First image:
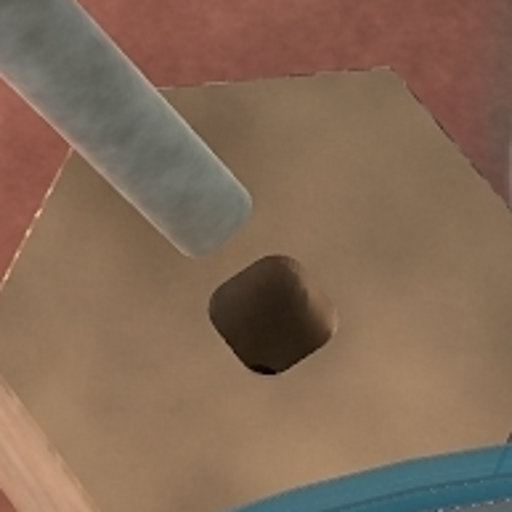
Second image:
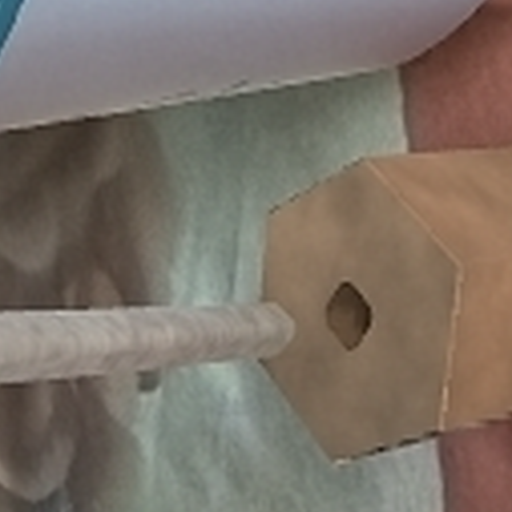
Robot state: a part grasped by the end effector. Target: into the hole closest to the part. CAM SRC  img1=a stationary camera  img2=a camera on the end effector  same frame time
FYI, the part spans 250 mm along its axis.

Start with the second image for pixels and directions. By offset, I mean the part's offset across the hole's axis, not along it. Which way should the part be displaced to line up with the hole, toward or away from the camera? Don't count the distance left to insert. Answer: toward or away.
away

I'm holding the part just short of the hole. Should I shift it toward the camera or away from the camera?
I should shift it away from the camera.

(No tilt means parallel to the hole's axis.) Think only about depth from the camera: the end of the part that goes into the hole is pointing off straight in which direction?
Away from the camera

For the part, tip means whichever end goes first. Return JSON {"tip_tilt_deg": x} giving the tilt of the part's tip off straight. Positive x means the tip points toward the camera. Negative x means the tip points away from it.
{"tip_tilt_deg": -21}

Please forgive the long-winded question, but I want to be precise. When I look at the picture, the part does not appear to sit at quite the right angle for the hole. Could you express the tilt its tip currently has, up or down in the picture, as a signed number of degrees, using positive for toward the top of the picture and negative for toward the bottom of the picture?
-2°
